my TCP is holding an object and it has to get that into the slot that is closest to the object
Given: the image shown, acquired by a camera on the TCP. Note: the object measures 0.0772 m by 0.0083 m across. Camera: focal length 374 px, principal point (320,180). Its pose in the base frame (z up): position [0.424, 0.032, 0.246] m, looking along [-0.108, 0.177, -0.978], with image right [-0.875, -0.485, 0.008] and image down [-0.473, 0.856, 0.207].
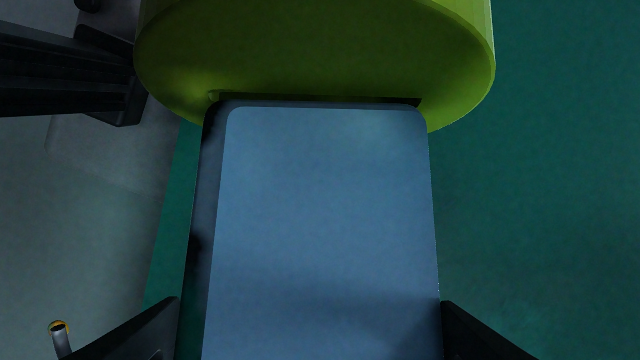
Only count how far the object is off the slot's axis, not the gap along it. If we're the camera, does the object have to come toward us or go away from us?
away from us

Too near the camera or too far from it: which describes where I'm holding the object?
Too near the camera.

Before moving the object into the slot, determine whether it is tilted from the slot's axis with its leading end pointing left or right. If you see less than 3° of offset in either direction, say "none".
none

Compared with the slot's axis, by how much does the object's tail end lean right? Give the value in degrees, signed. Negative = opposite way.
0

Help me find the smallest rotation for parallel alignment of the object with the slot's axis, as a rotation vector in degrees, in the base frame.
[-5, -2, 0]

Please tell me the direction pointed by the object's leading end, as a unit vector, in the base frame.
[0.40, -0.77, -0.50]

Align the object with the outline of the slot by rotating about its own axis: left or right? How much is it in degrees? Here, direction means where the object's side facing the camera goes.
0°

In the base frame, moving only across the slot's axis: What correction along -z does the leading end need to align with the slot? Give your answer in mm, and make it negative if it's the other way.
+6.0

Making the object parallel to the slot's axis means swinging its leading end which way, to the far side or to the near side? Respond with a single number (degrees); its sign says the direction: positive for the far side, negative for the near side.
-5

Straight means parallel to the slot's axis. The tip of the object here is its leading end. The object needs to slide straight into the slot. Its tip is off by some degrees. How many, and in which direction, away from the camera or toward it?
5 degrees, away from the camera.

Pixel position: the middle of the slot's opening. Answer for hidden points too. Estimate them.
(314,100)

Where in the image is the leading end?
(315,104)

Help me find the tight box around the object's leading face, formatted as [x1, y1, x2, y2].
[218, 97, 413, 110]

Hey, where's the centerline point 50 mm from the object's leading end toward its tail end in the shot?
(311,244)

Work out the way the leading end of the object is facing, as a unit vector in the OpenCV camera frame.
[0.02, -0.95, 0.31]

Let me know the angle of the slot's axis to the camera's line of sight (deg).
65°

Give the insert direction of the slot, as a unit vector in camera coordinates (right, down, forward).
[0.03, -0.98, 0.22]

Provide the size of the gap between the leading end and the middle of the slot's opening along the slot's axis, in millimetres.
4.3 mm

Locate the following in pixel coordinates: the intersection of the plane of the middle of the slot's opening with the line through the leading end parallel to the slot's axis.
(315,93)
